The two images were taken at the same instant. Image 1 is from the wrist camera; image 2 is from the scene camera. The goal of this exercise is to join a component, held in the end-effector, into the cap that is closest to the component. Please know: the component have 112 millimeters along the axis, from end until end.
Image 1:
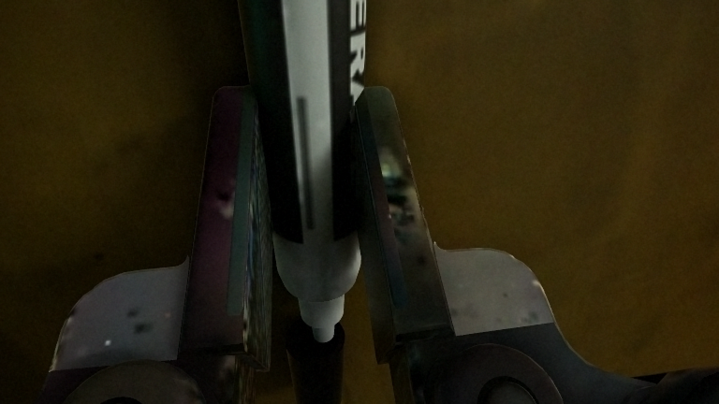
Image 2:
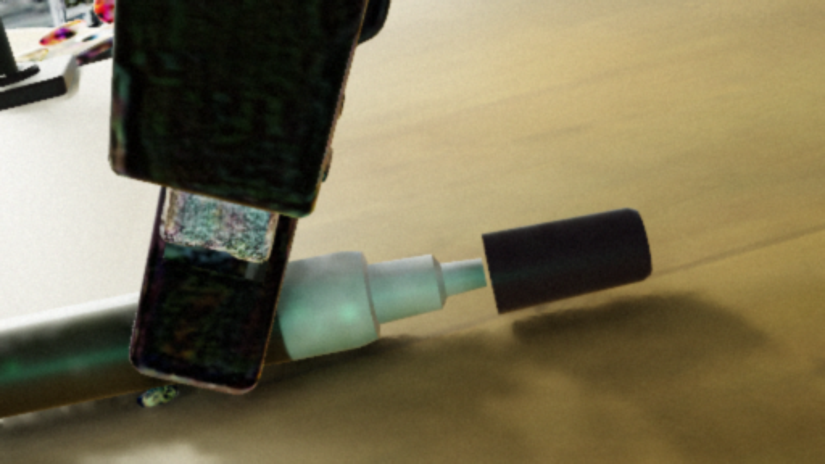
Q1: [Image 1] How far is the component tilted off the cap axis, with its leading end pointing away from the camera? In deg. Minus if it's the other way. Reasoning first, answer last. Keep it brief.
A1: If it were straight, the component would be seen about 37° from end-on
It's seen about 37° from end-on
Its tail end leans 37 - 37 = 0°
Answer: 0
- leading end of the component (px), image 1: (323, 333)
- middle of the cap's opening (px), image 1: (315, 337)
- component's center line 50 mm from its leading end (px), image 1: (312, 145)
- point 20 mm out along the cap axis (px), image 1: (311, 277)
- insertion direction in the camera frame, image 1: [-0.02, 0.84, 0.55]
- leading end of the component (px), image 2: (484, 272)
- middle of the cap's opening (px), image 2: (490, 274)
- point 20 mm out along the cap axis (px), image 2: (377, 298)
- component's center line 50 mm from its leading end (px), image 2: (206, 328)
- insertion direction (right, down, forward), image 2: [0.98, -0.21, -0.05]
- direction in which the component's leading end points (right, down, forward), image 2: [0.98, -0.20, -0.03]
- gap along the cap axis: 0.9 mm
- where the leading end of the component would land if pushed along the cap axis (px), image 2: (489, 271)
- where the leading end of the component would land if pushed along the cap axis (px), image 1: (323, 336)
